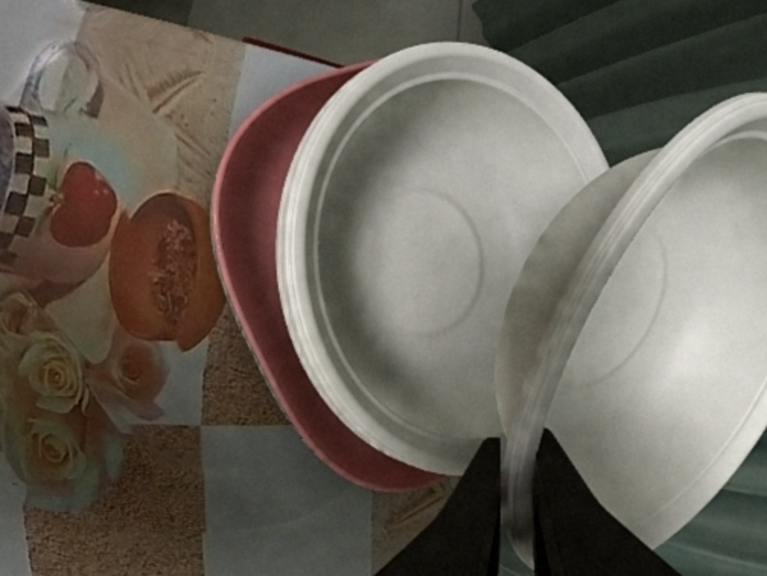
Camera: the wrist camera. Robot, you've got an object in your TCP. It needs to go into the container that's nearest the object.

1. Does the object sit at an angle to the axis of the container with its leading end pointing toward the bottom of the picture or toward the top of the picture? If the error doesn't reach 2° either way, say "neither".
Up
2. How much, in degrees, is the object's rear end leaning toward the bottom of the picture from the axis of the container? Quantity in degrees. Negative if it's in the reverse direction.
23
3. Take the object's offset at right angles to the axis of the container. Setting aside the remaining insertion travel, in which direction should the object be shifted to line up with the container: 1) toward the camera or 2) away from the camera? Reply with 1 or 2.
1
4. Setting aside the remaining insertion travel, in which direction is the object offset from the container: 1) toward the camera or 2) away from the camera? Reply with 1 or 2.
2
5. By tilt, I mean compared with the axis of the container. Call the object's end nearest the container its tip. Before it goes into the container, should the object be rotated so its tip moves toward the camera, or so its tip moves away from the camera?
It should be rotated so its tip moves toward the camera.
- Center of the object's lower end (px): x=605, y=306
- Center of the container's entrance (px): x=503, y=254
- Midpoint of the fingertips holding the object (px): x=516, y=455
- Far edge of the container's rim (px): x=623, y=254
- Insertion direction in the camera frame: [-0.63, 0.08, 0.77]
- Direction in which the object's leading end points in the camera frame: [-0.56, -0.31, 0.77]
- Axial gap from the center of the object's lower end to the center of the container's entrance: 0.0235 m
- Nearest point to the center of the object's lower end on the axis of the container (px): x=559, y=248
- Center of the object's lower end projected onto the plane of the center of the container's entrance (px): x=549, y=306
